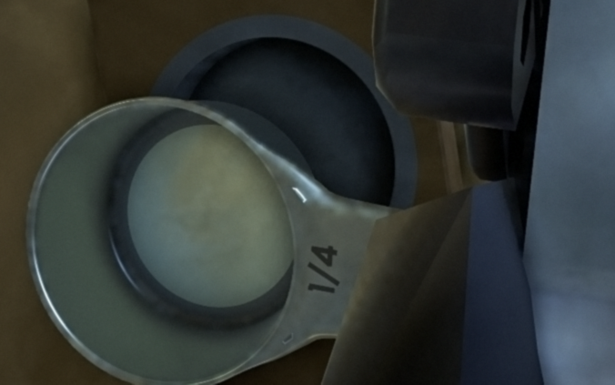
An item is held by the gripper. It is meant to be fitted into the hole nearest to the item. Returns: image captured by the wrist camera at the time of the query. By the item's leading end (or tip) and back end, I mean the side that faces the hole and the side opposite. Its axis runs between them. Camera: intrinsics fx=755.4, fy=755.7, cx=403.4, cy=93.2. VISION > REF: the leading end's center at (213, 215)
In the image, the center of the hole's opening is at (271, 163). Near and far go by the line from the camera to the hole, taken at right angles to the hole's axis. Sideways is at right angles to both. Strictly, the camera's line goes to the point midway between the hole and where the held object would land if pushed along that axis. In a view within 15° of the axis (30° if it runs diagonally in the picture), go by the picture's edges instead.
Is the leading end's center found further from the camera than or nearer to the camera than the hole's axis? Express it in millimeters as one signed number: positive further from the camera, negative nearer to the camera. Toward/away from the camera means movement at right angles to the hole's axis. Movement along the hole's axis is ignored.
19
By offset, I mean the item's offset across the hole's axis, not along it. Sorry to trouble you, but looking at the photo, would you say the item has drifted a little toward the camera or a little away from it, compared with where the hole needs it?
away
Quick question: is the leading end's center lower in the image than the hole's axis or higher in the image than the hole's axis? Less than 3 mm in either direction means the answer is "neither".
Lower
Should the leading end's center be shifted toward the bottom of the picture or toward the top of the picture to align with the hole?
Up
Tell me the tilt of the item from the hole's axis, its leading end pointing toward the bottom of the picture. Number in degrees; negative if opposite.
0
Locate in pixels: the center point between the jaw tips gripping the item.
(571, 298)
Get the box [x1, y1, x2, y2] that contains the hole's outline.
[157, 38, 394, 286]
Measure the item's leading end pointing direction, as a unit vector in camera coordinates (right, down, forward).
[0.19, -0.08, 0.98]
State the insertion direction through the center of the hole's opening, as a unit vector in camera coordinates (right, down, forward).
[0.20, -0.08, 0.98]
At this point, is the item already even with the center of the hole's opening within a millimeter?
Yes
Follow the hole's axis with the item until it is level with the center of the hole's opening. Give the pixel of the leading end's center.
(214, 215)
